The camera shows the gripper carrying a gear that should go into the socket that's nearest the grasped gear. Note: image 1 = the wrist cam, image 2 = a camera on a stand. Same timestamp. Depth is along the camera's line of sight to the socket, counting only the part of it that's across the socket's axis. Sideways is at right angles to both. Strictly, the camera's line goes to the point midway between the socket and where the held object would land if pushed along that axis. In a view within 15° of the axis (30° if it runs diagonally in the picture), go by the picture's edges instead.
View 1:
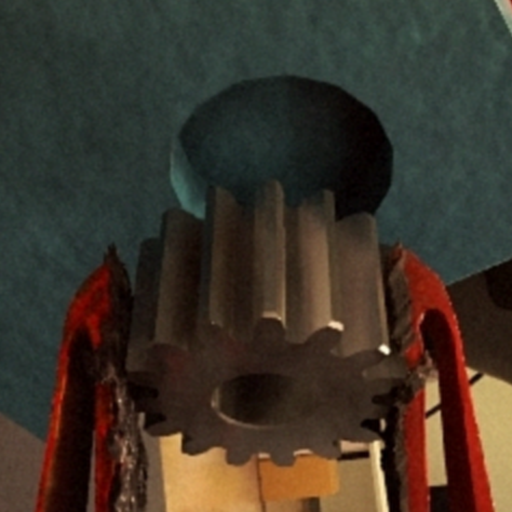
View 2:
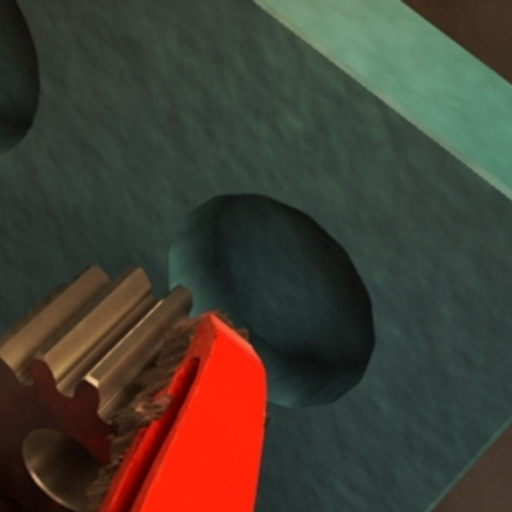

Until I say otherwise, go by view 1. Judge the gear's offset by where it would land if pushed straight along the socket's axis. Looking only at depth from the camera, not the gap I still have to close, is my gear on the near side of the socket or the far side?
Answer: It's on the near side.

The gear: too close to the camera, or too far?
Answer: Too close

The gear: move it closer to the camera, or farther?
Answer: Farther

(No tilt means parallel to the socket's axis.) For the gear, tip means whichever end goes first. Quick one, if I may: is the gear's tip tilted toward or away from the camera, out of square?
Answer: Toward

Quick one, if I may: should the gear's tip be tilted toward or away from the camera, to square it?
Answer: Away

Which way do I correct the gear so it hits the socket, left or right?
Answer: right
